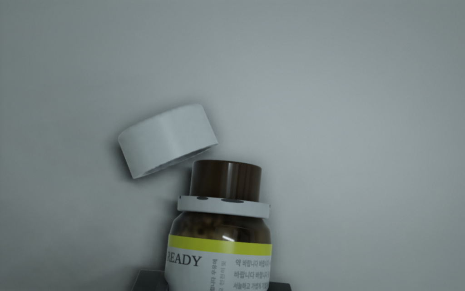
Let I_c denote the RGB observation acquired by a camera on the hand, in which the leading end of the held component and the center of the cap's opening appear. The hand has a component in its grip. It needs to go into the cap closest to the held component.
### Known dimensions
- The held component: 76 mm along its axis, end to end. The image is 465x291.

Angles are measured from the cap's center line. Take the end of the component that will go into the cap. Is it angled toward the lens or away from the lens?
Away from the lens
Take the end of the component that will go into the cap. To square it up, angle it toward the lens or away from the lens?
Toward the lens
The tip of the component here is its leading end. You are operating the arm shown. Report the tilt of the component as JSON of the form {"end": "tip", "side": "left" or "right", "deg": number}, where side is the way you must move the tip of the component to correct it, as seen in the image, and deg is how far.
{"end": "tip", "side": "left", "deg": 28.0}
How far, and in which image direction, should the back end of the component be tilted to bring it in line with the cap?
28.0° to the right
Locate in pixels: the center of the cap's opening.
(176,161)
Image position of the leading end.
(227,164)
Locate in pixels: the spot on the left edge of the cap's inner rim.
(140,175)
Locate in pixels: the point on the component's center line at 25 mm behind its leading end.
(217,272)
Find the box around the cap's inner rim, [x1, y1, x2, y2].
[140, 146, 211, 175]
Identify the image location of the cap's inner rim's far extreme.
(178,162)
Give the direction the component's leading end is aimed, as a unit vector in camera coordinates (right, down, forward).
[0.09, -0.98, 0.15]
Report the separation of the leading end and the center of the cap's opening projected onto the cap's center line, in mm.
5.4 mm
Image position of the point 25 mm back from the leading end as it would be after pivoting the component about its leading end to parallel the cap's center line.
(268,263)
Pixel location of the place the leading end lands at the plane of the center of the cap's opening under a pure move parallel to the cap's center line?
(218,143)
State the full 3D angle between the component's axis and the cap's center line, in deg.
28.4 degrees
